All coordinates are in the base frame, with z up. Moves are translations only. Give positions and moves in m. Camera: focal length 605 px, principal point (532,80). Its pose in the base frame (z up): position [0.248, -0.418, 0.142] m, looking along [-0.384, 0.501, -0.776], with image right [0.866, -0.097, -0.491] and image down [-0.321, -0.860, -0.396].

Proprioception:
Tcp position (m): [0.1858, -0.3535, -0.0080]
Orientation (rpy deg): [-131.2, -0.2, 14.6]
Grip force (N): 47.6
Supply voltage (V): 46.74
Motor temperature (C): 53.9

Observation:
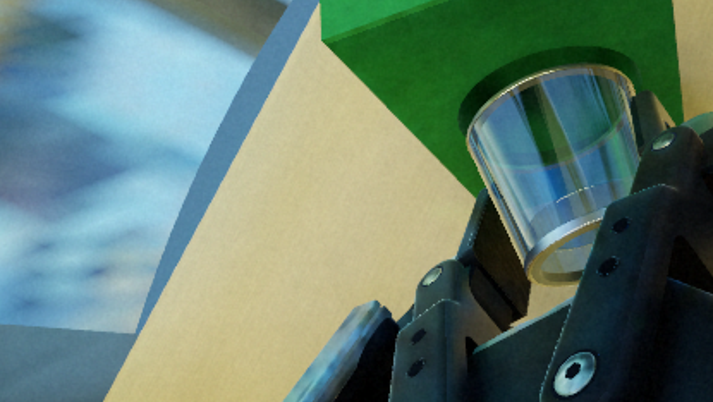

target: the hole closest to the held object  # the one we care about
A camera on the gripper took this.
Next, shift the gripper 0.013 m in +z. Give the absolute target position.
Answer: [0.1858, -0.3535, 0.0050]

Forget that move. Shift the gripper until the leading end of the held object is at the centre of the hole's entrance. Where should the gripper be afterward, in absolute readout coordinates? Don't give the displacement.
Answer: [0.1862, -0.3487, -0.0081]
